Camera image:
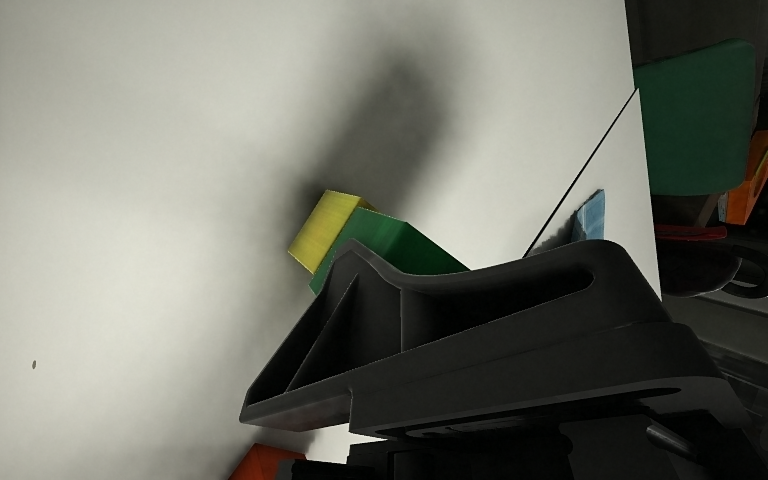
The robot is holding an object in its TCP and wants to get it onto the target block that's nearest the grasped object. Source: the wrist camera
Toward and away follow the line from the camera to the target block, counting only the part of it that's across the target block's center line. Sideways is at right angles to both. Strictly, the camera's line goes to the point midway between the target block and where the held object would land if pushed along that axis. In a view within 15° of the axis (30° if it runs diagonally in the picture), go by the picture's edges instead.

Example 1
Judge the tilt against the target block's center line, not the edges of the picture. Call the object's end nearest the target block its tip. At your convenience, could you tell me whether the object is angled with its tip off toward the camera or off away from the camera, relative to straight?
Away

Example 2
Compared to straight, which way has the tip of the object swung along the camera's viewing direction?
Away from the camera

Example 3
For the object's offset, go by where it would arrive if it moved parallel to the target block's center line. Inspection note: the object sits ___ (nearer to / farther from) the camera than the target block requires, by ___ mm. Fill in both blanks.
Nearer to, 1 mm

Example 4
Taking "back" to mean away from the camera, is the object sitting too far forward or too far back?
too far forward

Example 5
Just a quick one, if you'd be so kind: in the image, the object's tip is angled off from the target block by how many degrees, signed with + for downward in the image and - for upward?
-2°

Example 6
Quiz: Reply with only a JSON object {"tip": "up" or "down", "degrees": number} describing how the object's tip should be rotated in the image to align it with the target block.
{"tip": "down", "degrees": 2}

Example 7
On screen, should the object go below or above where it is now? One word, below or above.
above

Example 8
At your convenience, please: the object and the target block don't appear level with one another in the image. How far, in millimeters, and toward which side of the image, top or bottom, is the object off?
Toward the bottom, 6 mm
